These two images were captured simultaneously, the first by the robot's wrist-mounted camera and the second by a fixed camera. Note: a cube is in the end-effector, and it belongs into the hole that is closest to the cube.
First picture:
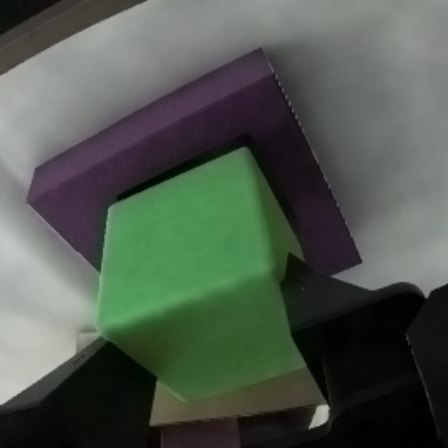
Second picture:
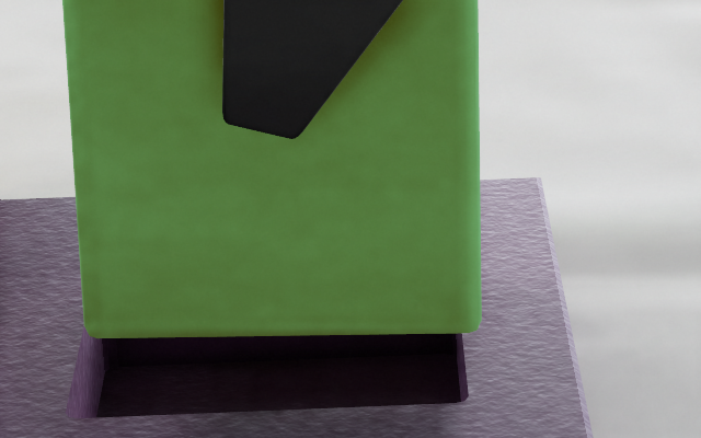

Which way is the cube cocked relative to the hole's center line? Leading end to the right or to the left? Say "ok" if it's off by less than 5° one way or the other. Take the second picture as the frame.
ok
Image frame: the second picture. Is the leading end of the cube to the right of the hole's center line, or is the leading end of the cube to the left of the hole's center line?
Right
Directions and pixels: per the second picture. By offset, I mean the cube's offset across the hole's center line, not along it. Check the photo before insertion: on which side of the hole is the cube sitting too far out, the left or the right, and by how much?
The right, 3.9 mm
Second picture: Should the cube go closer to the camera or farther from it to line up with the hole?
Closer
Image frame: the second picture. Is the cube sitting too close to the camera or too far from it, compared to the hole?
Too far
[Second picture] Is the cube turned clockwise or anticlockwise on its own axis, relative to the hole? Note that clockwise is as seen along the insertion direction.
Clockwise
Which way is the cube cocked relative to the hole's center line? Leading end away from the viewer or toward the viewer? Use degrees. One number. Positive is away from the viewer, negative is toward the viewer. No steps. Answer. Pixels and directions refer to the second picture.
-1
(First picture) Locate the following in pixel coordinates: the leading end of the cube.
(208, 225)
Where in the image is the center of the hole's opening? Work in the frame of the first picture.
(214, 213)
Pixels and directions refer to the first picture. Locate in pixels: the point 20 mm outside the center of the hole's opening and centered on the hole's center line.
(219, 247)
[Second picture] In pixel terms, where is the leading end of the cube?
(291, 267)
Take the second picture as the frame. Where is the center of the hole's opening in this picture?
(271, 328)
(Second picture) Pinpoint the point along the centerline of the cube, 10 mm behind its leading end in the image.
(289, 209)
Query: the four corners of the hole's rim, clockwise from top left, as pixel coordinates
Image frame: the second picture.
(97, 264), (453, 249), (469, 402), (63, 419)
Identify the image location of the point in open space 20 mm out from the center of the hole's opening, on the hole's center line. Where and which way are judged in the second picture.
(264, 213)
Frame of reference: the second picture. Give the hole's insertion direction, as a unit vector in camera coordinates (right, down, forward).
[0.04, 0.93, 0.36]
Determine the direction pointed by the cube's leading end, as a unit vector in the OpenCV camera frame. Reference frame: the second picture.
[0.03, 0.94, 0.35]
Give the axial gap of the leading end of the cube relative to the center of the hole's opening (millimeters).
9.9
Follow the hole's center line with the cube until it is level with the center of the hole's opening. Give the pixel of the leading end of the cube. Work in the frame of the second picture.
(294, 324)
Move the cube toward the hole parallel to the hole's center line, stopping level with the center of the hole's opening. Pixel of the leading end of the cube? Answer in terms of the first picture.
(206, 209)
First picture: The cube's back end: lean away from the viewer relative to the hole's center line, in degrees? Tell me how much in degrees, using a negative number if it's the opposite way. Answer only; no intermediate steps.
-1
